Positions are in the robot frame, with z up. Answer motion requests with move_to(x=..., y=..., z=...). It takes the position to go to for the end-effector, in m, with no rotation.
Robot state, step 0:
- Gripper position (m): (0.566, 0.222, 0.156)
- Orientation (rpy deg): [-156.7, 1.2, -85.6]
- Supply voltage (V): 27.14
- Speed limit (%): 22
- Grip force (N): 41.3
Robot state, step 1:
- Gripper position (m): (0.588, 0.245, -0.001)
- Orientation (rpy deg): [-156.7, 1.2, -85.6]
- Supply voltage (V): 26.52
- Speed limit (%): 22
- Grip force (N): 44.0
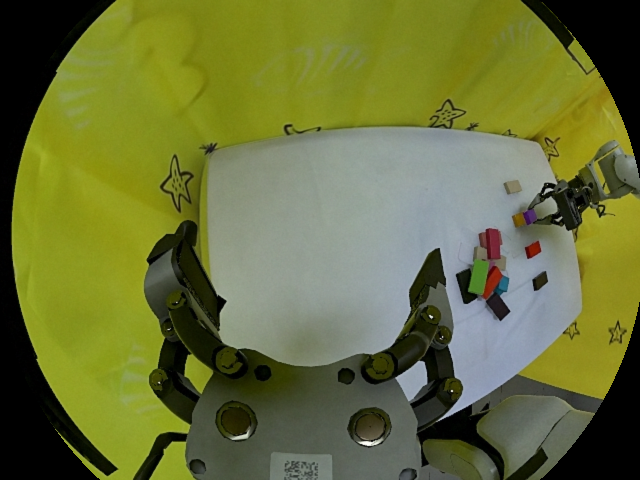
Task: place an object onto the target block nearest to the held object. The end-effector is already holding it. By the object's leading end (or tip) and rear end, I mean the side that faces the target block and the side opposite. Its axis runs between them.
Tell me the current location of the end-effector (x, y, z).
(0.588, 0.245, -0.001)
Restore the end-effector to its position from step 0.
move_to(x=0.566, y=0.222, z=0.156)
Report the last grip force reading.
44.0 N
